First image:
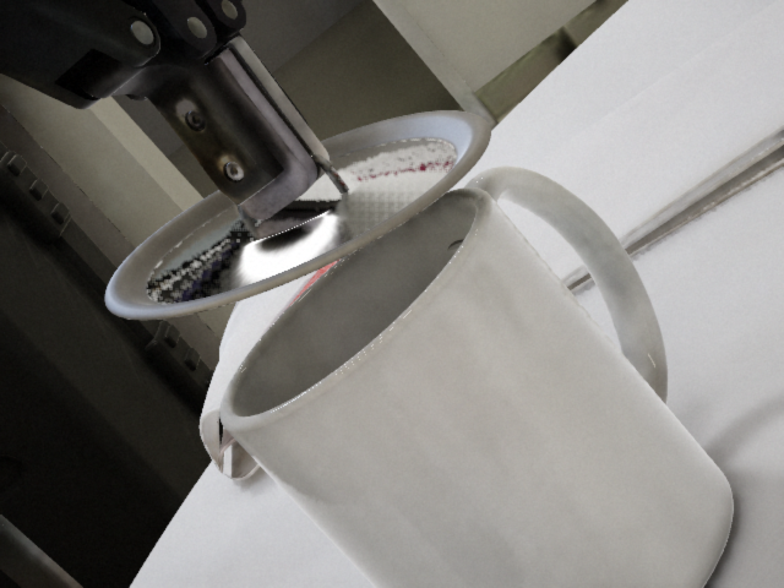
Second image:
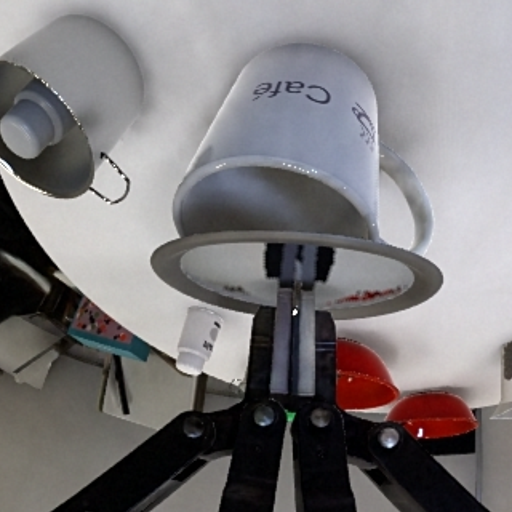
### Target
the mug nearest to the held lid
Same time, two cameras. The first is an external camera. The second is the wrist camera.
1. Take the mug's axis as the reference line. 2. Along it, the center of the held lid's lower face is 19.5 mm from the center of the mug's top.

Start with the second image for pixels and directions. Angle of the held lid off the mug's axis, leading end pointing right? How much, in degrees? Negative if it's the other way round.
-7
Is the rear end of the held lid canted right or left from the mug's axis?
right
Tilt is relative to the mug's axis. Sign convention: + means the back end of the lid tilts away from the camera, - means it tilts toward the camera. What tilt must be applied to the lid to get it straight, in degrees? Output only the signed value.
-15
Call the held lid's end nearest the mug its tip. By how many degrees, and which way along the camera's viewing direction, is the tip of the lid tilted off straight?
15° toward the camera
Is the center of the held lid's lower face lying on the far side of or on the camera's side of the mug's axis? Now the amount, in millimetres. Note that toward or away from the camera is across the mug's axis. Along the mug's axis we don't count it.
5.4 mm to the camera's side
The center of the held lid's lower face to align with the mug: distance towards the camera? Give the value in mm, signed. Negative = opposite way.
-5.4
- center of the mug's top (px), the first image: (348, 301)
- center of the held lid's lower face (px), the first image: (300, 219)
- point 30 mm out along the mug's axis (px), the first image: (264, 205)
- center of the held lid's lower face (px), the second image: (296, 282)
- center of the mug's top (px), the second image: (270, 240)
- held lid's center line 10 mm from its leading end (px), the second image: (293, 310)
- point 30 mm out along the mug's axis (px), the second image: (254, 307)
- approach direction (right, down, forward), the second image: [0.16, -0.64, 0.75]
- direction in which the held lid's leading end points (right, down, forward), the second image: [0.08, -0.82, 0.56]
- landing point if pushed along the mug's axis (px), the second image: (303, 239)
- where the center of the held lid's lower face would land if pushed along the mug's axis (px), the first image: (353, 279)
